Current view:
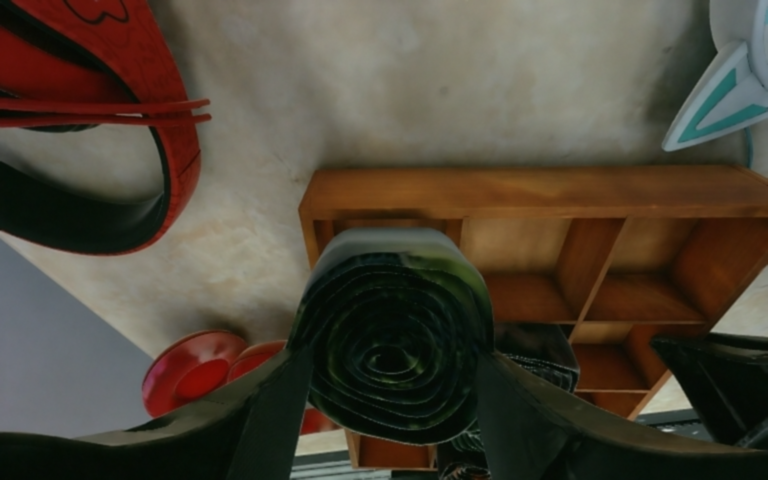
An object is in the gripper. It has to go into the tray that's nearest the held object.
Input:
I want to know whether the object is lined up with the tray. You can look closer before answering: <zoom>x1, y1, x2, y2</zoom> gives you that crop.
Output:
<zoom>230, 70, 630, 470</zoom>
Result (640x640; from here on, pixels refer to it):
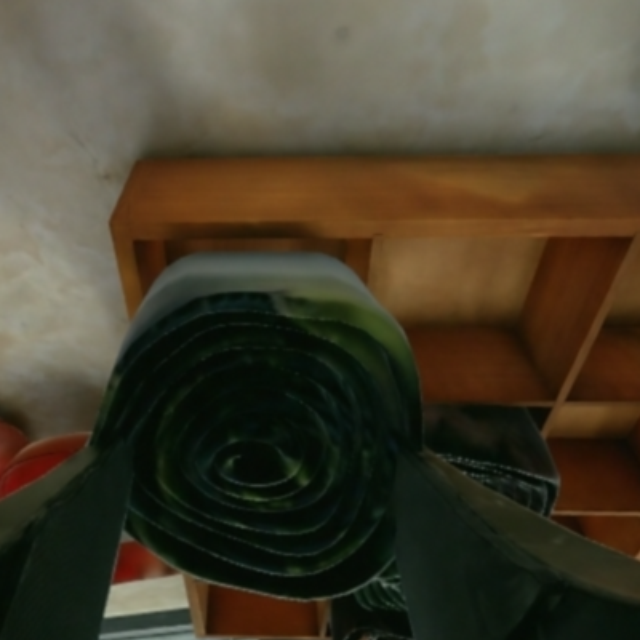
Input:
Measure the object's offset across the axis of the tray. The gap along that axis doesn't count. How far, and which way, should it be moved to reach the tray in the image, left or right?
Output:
1.6 mm left
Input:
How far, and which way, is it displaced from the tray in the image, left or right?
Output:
1.6 mm right
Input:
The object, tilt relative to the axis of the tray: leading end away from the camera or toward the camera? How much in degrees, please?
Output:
22 deg away
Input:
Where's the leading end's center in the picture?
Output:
(257, 358)
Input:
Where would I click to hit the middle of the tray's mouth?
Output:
(253, 328)
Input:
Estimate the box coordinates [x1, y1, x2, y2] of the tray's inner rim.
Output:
[131, 237, 373, 400]
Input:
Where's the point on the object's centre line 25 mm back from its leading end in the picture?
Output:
(256, 392)
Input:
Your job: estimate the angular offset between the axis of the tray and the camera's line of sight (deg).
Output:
43
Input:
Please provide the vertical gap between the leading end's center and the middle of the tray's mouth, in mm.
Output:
16.4
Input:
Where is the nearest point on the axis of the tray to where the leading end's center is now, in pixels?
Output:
(253, 360)
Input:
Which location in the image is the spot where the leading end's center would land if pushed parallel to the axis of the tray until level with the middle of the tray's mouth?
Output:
(258, 327)
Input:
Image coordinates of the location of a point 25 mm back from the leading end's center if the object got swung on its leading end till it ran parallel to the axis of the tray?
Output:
(256, 416)
